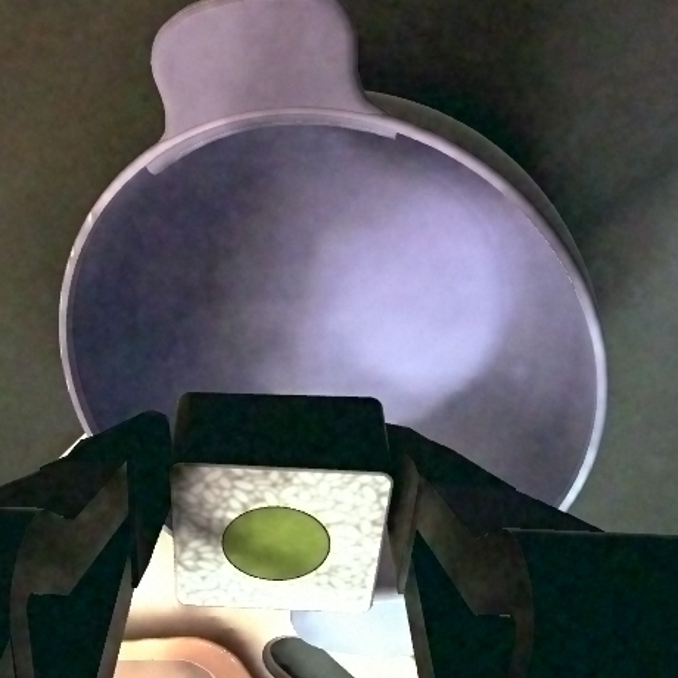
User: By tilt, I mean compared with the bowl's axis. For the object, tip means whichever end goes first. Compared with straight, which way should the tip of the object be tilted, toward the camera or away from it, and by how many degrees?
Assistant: Away from the camera, 1.7°
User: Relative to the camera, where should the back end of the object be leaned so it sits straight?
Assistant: Toward the camera
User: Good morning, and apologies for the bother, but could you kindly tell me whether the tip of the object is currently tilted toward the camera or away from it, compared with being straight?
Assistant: Toward
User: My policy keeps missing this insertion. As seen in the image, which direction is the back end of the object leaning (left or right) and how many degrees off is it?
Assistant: Right, 16.3 degrees
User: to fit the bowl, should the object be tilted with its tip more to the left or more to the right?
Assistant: right
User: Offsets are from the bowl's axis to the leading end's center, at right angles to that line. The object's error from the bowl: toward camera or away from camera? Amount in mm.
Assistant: Away from camera, 2.6 mm.
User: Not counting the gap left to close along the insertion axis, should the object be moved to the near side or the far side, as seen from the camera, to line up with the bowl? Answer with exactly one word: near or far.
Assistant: near
